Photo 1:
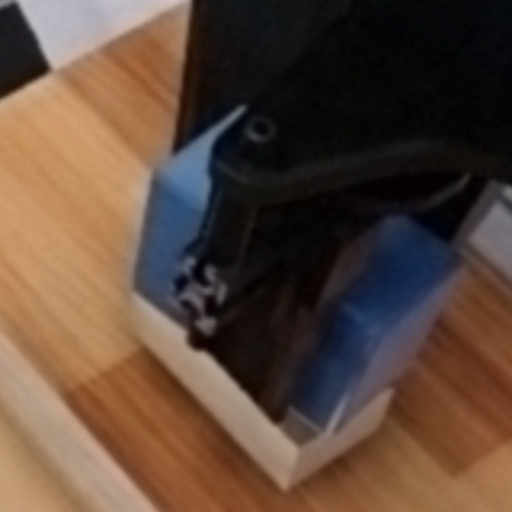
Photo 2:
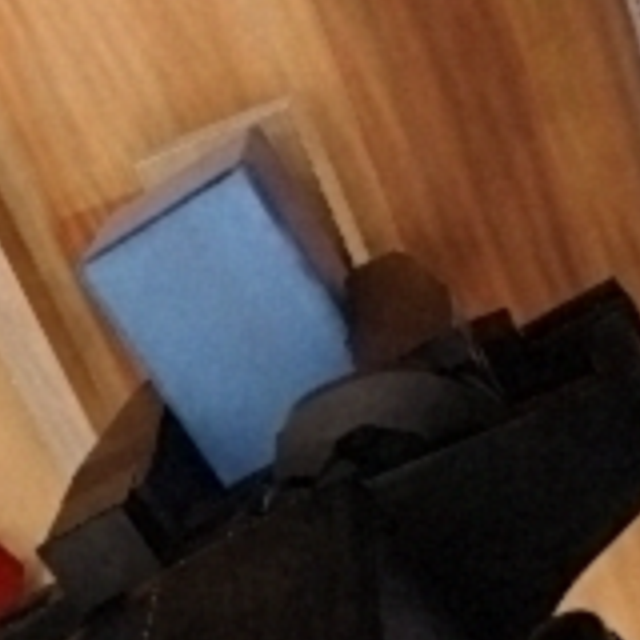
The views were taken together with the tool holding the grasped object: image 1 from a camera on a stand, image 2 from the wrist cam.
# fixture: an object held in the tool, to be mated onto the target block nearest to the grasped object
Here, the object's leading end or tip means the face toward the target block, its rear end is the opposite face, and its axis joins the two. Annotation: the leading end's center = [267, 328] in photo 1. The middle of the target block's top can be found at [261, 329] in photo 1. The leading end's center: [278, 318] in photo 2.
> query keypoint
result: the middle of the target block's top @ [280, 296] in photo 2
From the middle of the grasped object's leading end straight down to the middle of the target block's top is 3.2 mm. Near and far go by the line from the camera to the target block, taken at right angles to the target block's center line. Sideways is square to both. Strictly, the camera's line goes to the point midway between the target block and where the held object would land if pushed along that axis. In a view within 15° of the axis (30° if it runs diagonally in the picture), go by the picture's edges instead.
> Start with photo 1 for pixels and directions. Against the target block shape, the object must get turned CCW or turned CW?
CW
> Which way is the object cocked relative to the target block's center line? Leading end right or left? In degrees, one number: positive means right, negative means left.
-3
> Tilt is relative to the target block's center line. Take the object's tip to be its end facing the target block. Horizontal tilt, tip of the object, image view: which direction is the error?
Left
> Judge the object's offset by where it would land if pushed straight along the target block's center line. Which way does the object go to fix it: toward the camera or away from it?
Away from the camera, 2.5 mm.
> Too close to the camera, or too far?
Too close.
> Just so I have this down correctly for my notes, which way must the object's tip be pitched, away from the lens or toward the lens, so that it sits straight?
Away
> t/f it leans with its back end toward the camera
false
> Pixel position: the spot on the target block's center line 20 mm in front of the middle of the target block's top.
[278, 256]
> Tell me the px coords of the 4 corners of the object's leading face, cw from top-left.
[126, 290], [212, 225], [412, 368], [327, 442]
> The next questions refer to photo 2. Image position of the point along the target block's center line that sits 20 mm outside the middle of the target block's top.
[261, 338]
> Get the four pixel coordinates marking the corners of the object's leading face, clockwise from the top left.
[106, 214], [258, 120], [441, 417], [296, 496]
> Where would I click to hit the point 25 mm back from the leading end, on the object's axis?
[266, 367]
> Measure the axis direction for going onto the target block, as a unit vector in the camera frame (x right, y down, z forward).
[0.09, -0.35, 0.93]
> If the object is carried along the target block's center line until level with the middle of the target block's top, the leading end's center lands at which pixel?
[281, 311]
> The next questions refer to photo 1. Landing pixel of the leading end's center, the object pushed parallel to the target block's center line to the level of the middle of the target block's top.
[265, 339]
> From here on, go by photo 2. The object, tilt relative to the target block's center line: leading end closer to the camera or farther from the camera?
farther
